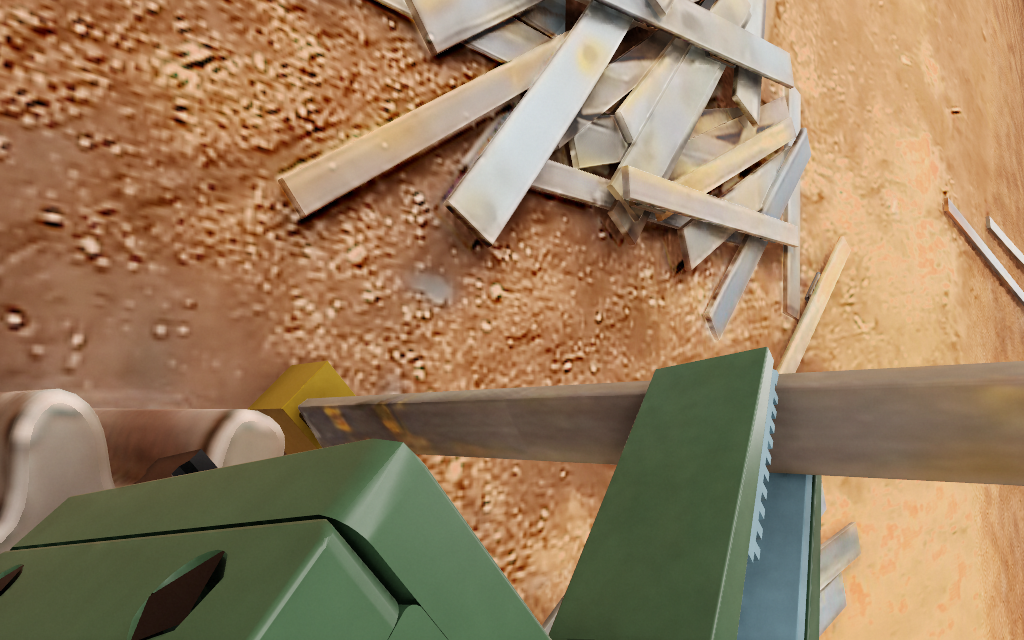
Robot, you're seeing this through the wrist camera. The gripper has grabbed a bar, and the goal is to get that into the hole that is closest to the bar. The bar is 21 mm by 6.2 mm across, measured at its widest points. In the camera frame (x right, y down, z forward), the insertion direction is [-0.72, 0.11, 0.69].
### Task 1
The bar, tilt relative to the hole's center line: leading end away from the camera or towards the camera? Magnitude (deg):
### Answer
away, 1°
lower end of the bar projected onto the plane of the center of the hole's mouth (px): (314, 424)
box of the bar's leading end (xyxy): [296, 397, 335, 450]
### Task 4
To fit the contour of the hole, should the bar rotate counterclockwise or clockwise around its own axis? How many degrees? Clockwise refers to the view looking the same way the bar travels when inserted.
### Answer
counterclockwise, 10°
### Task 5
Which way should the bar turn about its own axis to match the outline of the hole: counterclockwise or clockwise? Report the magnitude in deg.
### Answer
counterclockwise, 10°
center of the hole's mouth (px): (320, 428)
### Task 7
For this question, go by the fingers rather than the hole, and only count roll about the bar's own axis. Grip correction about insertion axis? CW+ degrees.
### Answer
-6°
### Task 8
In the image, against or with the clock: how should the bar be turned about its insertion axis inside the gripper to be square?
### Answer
against the clock
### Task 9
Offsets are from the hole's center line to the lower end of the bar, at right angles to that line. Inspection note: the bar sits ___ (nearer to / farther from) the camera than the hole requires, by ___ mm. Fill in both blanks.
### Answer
Nearer to, 3.0 mm
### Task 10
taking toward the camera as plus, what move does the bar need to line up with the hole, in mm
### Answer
-3.0 mm
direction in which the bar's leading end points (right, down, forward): [-0.70, 0.11, 0.70]
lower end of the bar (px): (316, 424)
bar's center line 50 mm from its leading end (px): (390, 424)
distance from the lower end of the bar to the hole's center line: 3.4 mm
